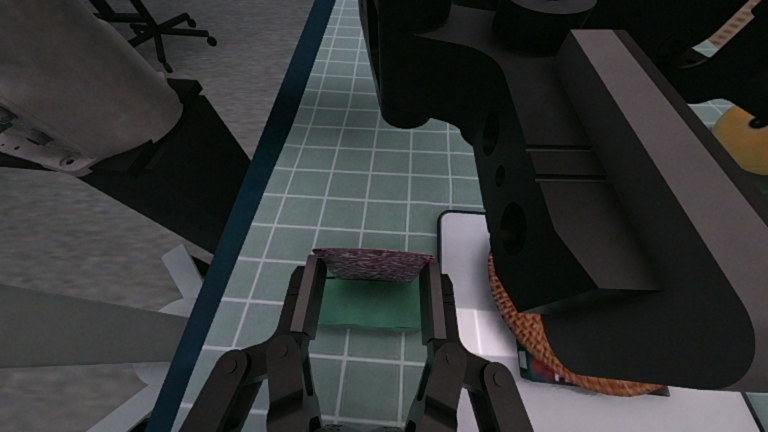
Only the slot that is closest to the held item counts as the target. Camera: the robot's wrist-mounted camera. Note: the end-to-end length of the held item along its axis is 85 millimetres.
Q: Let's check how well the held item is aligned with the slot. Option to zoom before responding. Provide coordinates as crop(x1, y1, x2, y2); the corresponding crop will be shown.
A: crop(250, 160, 410, 320)
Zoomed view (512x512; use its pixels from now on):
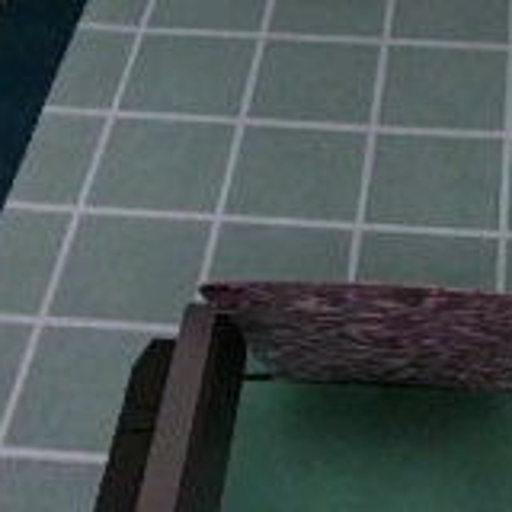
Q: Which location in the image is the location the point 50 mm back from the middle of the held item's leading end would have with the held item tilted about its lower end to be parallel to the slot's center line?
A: (382, 314)
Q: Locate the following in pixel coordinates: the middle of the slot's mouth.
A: (348, 378)
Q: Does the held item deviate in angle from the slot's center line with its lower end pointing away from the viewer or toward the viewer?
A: Away
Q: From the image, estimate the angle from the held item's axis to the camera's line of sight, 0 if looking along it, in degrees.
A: 9 deg
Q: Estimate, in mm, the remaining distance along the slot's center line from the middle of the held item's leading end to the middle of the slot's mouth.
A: Hard to tell from this far: roughly 2 to 23 mm. A closer look would help.
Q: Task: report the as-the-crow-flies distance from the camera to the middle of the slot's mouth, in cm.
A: 20.0 cm
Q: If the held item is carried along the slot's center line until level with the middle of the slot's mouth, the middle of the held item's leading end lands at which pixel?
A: (396, 390)
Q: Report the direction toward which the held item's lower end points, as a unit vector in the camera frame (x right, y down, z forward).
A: [-0.04, 0.39, 0.92]
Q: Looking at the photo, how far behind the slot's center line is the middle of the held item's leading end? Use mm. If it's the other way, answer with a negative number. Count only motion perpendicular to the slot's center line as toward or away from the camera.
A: -6.3
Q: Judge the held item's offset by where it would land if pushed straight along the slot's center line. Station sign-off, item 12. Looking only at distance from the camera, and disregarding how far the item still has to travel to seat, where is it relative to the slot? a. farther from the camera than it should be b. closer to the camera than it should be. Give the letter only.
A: b
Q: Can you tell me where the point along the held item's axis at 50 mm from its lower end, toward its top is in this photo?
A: (395, 341)
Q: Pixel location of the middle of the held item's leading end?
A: (395, 385)
